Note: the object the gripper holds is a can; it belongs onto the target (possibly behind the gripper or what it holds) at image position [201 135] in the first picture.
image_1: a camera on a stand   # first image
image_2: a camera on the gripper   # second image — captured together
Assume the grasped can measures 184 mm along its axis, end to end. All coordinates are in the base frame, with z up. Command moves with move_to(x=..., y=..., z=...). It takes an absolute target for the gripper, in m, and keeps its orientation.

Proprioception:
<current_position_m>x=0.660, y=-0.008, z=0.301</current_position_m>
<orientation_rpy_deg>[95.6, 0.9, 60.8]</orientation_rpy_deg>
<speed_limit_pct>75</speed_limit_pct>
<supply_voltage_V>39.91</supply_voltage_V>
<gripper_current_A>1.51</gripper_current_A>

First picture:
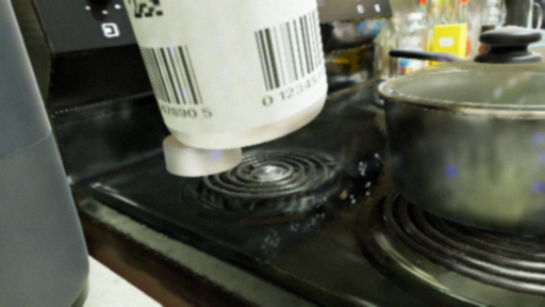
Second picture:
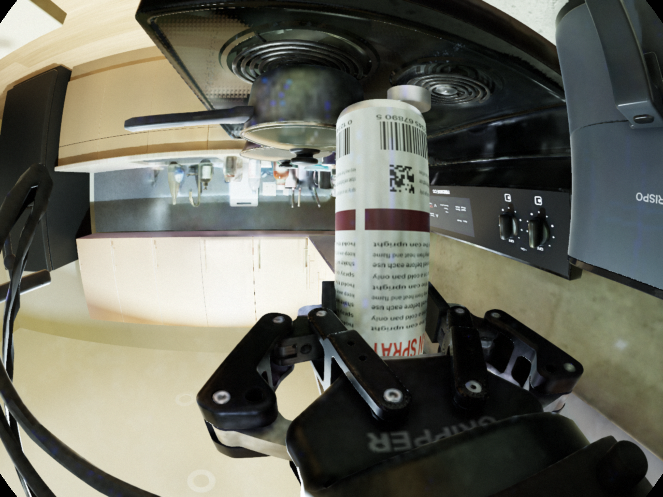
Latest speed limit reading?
75%
